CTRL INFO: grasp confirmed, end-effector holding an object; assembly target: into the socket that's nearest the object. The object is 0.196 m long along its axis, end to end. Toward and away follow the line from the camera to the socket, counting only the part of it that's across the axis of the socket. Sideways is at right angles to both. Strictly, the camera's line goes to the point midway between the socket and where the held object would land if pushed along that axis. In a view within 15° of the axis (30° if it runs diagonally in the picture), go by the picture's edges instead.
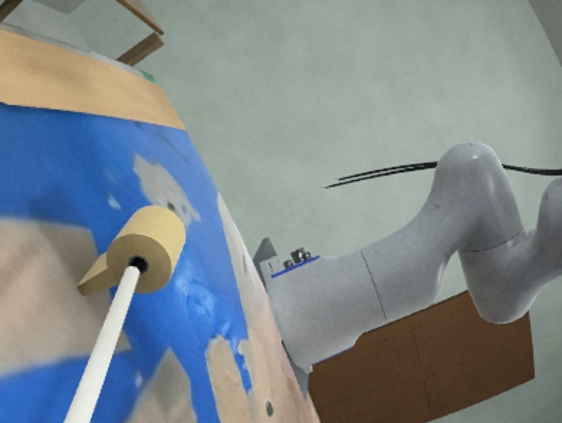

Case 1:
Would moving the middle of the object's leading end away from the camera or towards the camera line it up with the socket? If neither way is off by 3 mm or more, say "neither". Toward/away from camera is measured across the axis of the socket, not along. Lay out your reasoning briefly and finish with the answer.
Leading end at [132, 271], socket at [138, 264]
Gap along the axis ≈ 9.6 mm
Pushed straight in, it lands at [138, 260]
Its miss has a component of 3.5 px towards the camera
Scale that way ≈ 1.86 px/mm
Offset = 3.5 / 1.86 = 1.9 mm
=> neither
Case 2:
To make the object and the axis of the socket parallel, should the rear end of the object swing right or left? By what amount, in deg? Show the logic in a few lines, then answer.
Leading end at [132, 271]
50 mm back along its center line: [103, 351]
If it were straight, that would be at [90, 343]
The difference has a component of 14.6 px right
At about 2.98 px/mm, that's 14.6 / 2.98 = 4.9 mm
Its rear end leans asin(4.9 / 50) = 6° that way, so its leading end points left
=> 6 degrees left
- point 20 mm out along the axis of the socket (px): [125, 287]
